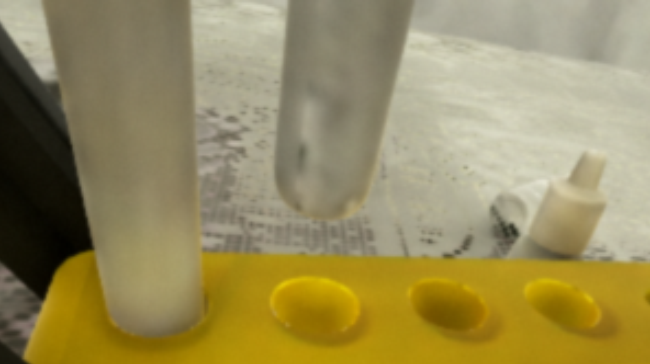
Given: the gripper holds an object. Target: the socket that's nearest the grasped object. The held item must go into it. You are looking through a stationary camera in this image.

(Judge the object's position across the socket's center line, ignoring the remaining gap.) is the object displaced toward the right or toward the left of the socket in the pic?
toward the left
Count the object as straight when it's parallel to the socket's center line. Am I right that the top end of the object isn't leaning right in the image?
No
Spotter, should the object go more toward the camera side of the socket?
Yes
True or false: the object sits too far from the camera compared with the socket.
True
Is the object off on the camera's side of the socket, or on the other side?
the other side
